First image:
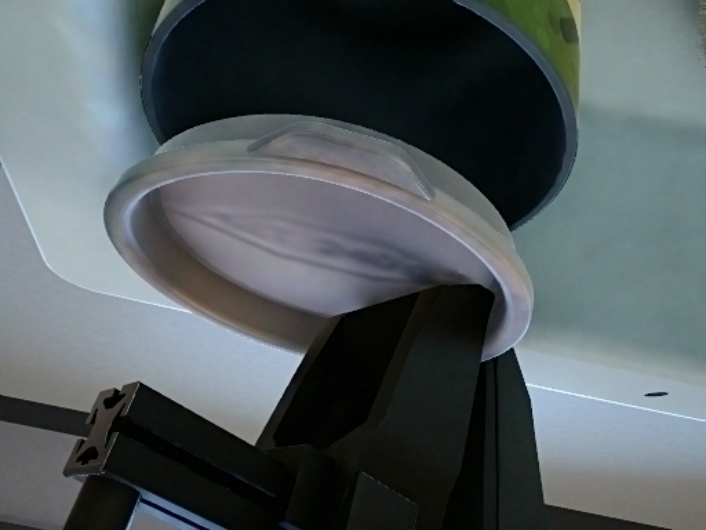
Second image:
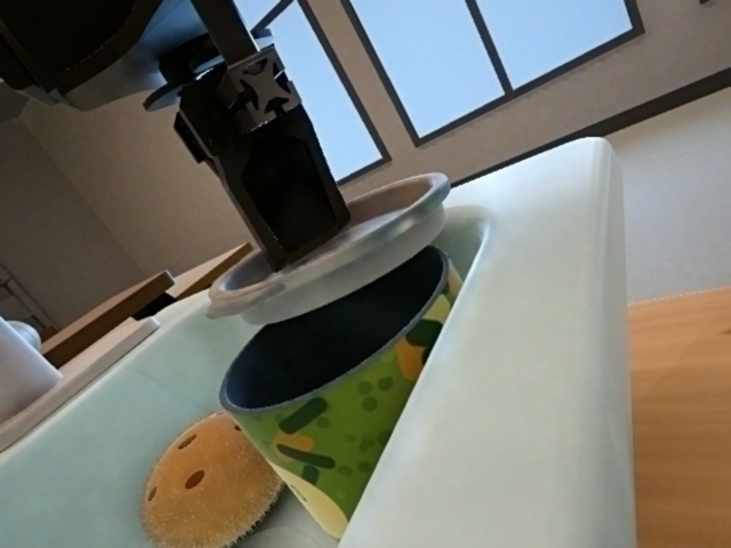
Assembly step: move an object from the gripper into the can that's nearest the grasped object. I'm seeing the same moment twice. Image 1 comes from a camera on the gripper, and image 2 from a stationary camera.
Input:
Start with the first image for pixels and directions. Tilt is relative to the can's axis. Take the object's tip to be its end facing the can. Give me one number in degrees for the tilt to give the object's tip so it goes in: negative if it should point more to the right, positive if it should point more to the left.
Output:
+3°

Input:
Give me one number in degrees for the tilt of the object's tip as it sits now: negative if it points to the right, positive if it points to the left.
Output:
-3°

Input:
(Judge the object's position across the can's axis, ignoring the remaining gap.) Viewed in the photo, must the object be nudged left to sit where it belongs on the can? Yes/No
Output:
No

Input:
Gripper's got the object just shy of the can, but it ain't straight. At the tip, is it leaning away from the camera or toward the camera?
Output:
Toward

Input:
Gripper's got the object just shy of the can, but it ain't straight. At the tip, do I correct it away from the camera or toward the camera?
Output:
Away

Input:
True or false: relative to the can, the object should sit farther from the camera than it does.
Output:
False
